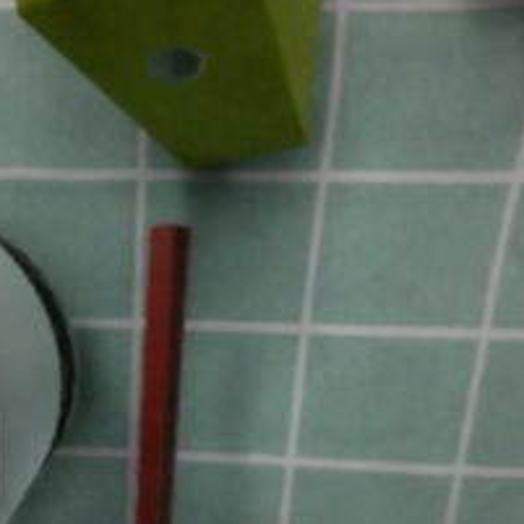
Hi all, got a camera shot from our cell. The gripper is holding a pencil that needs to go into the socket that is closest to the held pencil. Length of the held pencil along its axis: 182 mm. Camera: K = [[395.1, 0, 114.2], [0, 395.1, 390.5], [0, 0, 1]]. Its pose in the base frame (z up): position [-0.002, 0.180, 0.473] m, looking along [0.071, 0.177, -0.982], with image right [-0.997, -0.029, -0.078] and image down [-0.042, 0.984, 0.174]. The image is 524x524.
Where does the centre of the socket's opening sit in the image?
(176, 66)
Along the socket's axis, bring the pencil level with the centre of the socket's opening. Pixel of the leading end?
(177, 72)
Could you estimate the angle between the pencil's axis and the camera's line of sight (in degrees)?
78
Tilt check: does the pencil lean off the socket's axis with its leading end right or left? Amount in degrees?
0°
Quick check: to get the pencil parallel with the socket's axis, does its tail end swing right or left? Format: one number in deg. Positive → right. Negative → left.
0
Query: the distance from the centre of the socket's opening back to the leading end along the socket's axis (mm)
24.5
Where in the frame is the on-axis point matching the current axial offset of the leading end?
(168, 227)
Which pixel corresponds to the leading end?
(169, 229)
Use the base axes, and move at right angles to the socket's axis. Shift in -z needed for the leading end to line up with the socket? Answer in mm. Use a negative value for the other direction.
-1.6
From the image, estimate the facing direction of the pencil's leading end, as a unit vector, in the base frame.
[-0.01, -1.00, -0.01]
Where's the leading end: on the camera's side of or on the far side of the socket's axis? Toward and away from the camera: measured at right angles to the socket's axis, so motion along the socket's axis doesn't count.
Far side
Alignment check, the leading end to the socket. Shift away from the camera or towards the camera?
Towards
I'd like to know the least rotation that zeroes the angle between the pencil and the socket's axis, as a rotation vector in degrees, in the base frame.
[0, 0, 0]
